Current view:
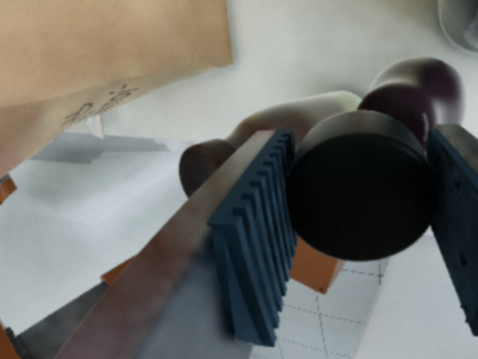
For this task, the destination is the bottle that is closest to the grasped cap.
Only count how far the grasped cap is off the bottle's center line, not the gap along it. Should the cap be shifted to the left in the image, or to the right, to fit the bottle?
It should be shifted to the right.
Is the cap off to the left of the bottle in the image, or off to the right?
It's off to the left.
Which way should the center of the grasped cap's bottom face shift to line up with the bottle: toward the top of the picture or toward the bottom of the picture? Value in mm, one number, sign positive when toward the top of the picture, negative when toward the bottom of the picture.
6.4
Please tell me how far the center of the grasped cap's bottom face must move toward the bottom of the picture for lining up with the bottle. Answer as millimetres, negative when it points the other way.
-6.4
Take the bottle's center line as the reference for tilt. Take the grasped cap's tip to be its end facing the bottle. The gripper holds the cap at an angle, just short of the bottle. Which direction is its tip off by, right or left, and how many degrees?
Left, 19 degrees
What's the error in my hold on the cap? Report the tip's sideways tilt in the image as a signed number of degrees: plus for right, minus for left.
-19°
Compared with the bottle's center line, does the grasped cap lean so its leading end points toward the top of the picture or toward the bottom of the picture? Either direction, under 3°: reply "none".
up
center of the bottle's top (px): [390, 128]
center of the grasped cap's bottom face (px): [359, 172]
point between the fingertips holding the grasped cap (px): [360, 174]
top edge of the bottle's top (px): [390, 93]
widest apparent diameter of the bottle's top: 70 px
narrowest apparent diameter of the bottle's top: 67 px
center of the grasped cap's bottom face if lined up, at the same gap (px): [369, 146]
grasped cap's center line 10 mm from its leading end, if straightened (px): [345, 186]
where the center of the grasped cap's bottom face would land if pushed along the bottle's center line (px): [382, 149]
